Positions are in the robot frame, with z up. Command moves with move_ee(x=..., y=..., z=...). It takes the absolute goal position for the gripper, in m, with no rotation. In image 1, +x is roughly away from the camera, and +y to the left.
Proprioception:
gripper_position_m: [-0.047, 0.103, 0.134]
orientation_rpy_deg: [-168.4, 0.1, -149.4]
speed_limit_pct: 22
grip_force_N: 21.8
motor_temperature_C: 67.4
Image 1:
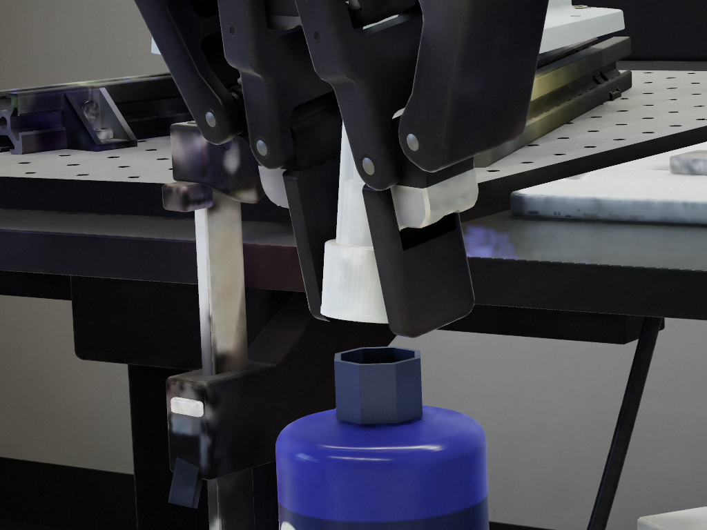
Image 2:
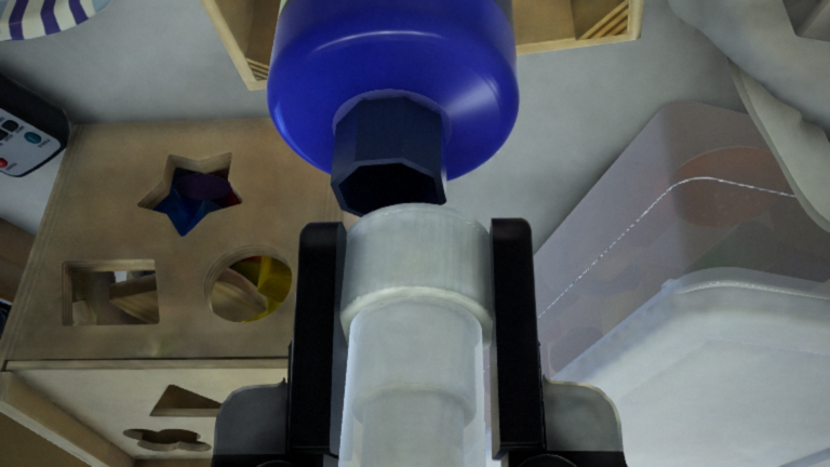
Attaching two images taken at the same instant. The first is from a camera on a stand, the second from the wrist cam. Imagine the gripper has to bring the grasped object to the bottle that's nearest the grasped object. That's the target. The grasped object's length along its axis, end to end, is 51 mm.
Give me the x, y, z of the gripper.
[-0.047, 0.103, 0.134]
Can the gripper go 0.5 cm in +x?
move_ee(x=-0.042, y=0.103, z=0.134)
